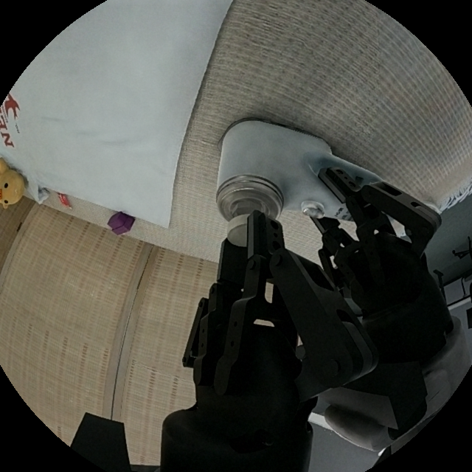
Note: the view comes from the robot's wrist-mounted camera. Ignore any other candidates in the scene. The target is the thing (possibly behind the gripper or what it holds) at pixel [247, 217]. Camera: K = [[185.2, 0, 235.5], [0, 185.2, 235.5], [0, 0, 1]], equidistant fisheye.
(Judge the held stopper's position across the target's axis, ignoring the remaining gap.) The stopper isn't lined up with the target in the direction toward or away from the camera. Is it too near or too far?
Too far
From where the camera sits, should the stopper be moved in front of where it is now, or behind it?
in front
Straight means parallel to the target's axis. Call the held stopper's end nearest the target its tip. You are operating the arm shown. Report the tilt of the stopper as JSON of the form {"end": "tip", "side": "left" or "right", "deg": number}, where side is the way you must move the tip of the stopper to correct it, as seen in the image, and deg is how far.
{"end": "tip", "side": "right", "deg": 11}
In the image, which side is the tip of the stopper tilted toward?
Left
